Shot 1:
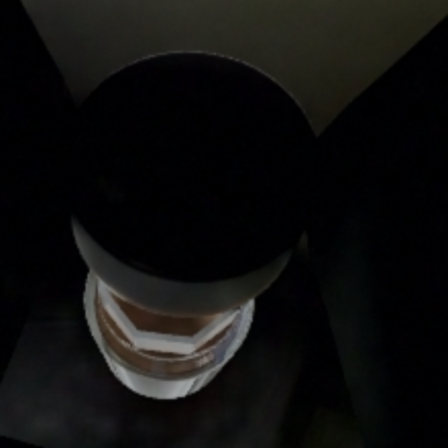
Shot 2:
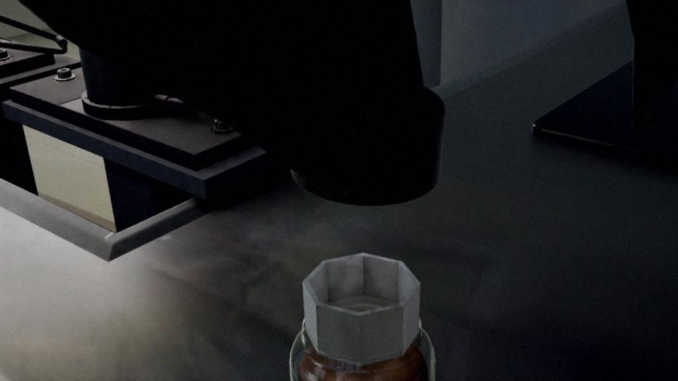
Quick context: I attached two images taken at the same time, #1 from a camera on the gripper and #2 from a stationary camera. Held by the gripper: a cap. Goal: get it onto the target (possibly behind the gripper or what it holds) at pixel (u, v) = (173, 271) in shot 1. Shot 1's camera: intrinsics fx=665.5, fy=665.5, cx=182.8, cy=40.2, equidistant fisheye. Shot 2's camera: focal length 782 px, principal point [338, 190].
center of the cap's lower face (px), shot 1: [185, 208]
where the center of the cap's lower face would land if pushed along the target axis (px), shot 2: [367, 284]
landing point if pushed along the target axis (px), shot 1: [177, 262]
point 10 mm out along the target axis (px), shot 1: [175, 258]
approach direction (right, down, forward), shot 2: [0.03, 0.90, 0.43]
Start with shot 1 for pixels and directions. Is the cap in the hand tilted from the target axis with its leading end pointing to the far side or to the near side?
near side
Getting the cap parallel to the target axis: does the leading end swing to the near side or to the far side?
far side
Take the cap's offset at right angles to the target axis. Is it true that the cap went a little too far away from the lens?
Yes
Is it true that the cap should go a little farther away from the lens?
No
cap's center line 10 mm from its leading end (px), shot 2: [367, 134]
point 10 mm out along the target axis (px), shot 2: [360, 249]
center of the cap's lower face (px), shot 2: [365, 171]
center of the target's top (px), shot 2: [361, 282]
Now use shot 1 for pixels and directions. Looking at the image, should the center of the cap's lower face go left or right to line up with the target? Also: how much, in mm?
0.5 mm left
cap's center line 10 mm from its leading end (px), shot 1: [190, 181]
